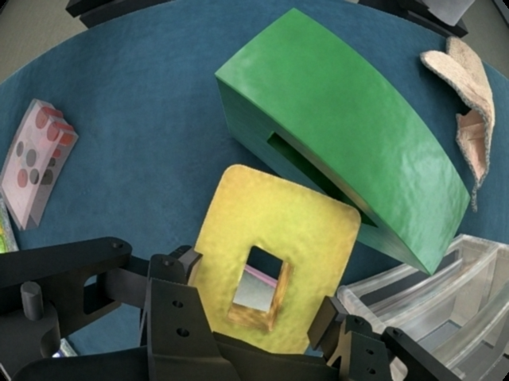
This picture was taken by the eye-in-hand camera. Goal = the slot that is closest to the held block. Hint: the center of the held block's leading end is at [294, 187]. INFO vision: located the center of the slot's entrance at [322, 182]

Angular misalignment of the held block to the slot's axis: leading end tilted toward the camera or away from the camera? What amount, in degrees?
away, 1°
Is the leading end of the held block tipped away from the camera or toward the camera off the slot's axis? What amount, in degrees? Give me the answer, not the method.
away, 1°
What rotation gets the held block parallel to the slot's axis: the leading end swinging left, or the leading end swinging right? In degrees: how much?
right, 20°
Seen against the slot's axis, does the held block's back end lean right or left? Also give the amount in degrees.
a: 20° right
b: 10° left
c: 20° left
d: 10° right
a
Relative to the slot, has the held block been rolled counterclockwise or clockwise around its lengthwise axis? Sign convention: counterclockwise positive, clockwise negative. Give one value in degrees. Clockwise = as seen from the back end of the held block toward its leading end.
5
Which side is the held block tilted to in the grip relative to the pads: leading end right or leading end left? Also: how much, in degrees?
left, 1°
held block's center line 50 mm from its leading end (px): [261, 279]
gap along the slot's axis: 10.8 mm
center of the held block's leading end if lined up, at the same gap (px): [310, 199]
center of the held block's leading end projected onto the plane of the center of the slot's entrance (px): [307, 170]
